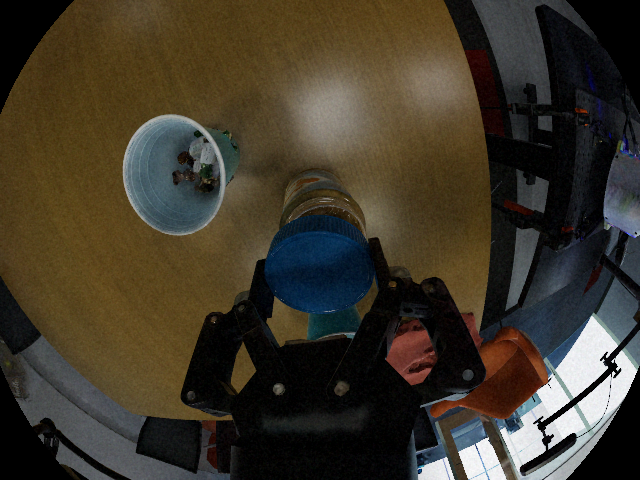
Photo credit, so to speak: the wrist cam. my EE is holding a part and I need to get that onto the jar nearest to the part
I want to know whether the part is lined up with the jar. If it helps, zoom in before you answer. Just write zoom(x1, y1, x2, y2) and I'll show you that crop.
zoom(240, 170, 430, 360)
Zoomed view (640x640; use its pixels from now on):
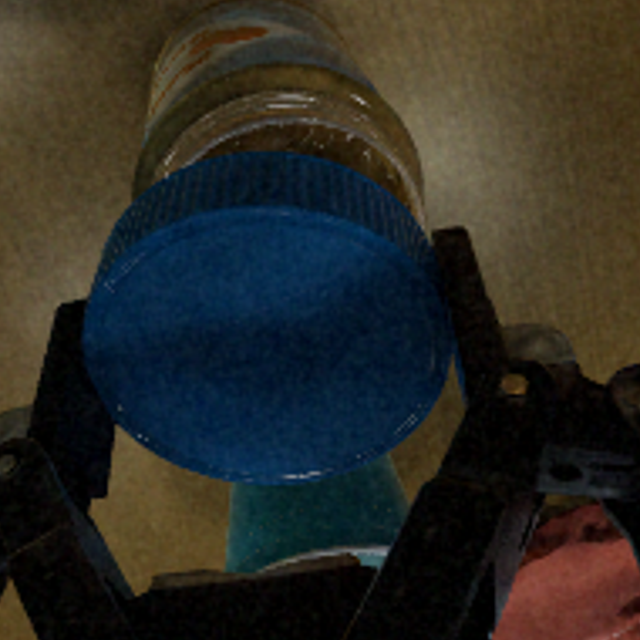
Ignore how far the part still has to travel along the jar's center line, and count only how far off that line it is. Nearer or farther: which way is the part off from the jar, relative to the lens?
Farther
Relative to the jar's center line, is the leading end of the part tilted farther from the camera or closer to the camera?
Closer
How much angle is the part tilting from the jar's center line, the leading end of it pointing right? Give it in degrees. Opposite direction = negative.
6.8
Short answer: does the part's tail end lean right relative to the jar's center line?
No
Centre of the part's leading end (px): (268, 305)
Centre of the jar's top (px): (289, 249)
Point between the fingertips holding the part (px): (263, 273)
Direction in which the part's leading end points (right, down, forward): [0.02, -0.54, 0.84]
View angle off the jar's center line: 29.4 degrees
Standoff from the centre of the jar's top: 18.2 mm
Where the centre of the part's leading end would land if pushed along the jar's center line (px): (261, 262)
